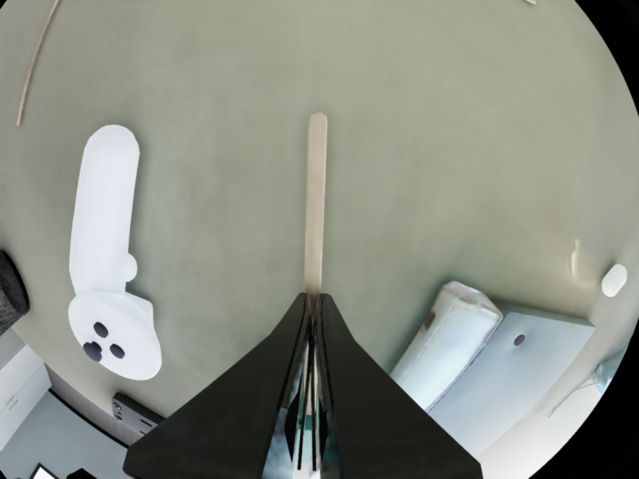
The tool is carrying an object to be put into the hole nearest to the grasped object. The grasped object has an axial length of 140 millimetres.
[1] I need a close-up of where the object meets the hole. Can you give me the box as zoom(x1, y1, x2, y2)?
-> zoom(260, 350, 360, 450)
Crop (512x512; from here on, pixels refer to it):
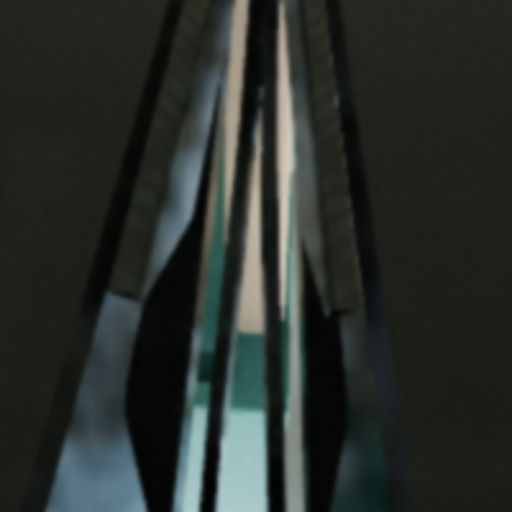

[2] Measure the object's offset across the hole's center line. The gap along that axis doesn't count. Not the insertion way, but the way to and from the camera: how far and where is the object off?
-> 4.5 mm too far from the camera

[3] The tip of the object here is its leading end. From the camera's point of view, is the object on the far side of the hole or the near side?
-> The far side

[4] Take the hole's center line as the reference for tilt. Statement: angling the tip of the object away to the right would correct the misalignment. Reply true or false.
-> false

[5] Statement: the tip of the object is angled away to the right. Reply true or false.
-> true
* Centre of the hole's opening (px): x=200, y=366
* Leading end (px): x=254, y=330
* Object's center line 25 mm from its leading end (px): x=257, y=185
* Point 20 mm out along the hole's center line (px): x=212, y=262
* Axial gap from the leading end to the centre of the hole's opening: 1.7 mm
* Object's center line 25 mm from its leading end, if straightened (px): x=276, y=191
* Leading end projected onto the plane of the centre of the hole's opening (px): x=252, y=338
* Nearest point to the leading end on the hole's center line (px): x=201, y=358
